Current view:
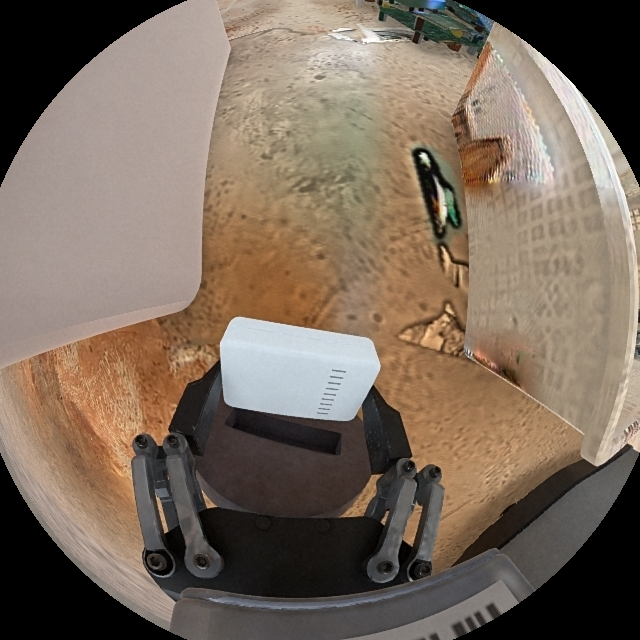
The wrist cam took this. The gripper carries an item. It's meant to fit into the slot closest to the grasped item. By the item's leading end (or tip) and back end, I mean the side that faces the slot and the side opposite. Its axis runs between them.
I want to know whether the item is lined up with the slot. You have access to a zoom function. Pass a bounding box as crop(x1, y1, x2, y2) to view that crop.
crop(180, 290, 370, 480)
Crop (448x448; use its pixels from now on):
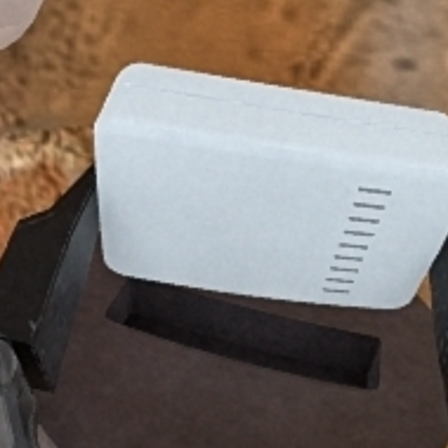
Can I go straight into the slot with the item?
Not yet. Tilt the item's back end 15° away from the viewer, pivoting on its leading end. Turn it 11° clockwise, as seen from its back end. Shift the item 0.6 mm away from the viewer. Then slide it straight in.
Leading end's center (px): (259, 266)
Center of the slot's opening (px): (245, 333)
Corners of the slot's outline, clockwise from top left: (131, 272), (381, 337), (379, 391), (101, 317)
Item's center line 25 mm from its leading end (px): (273, 203)
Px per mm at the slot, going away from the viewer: 2.3
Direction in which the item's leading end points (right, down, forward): [-0.22, 0.83, 0.52]
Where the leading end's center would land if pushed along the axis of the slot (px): (246, 335)
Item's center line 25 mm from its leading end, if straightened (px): (275, 187)
